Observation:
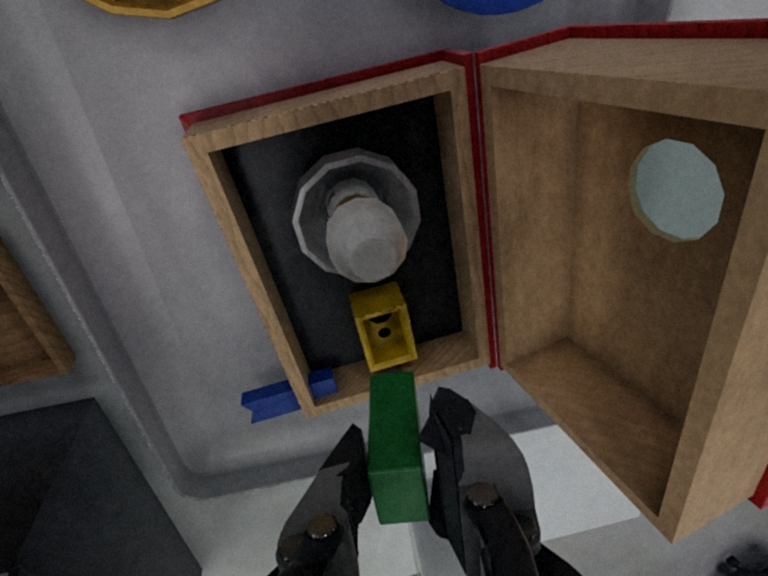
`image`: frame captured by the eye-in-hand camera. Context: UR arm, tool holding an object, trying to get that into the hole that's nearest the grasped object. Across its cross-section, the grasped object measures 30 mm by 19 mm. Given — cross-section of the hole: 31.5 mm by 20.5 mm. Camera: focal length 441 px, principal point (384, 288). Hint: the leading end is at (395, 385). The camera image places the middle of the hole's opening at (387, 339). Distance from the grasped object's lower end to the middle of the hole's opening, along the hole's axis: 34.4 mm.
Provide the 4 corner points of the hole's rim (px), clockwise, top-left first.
(360, 321), (402, 308), (413, 356), (373, 368)
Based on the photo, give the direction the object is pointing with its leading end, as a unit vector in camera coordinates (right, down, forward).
[-0.01, -0.49, 0.87]
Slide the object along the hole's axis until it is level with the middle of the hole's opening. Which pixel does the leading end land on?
(380, 339)
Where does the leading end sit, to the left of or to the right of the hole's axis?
left
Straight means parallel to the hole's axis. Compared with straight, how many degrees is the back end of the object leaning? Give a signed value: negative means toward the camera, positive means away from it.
-5°
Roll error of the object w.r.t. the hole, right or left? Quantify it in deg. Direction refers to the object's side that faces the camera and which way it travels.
right, 4°
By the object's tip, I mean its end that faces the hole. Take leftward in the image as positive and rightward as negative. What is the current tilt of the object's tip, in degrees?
-10°
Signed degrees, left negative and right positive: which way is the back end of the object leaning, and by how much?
-10°
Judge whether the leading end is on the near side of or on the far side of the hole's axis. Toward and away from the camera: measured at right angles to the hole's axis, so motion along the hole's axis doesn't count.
near side
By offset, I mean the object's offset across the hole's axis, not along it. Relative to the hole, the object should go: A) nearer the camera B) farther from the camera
B
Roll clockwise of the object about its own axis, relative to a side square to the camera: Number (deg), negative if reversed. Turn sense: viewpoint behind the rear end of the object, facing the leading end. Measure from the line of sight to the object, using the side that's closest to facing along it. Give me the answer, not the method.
-6
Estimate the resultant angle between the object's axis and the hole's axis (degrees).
11°
